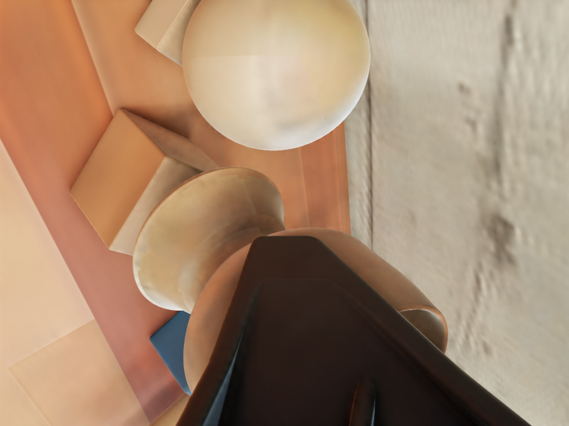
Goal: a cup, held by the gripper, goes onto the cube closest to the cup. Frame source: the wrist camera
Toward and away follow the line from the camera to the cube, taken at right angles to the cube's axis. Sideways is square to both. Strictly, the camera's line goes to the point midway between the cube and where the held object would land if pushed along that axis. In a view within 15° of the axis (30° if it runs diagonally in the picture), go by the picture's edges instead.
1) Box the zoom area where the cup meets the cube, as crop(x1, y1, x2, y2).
crop(0, 70, 340, 410)
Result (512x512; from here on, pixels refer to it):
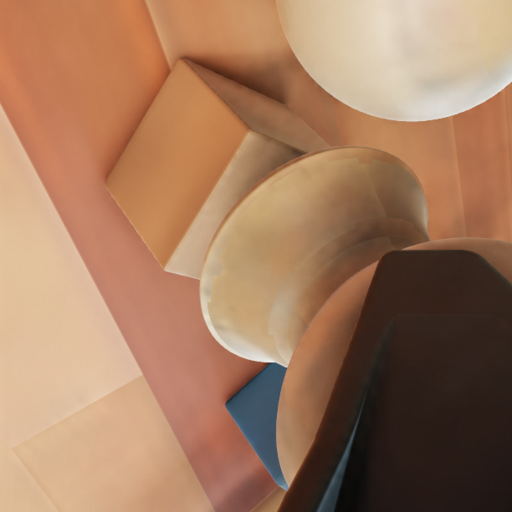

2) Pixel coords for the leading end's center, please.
(314, 252)

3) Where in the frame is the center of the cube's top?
(267, 222)

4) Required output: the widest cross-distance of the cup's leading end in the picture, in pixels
255 px

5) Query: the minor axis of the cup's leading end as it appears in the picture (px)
173 px

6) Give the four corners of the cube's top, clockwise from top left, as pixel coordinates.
(252, 128), (364, 178), (280, 302), (161, 270)

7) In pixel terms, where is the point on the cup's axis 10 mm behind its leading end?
(345, 287)

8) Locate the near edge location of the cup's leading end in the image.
(252, 180)

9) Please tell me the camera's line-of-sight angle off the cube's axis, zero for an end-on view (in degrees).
44°

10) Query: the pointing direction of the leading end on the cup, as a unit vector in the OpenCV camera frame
[-0.56, -0.53, 0.64]

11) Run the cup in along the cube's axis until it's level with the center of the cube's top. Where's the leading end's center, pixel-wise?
(263, 195)

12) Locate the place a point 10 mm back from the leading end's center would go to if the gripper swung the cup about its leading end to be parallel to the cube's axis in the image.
(346, 287)

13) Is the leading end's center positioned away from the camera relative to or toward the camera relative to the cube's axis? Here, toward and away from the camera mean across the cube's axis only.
toward

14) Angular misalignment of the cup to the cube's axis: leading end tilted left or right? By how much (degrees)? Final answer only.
0°

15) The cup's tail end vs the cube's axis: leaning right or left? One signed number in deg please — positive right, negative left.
0
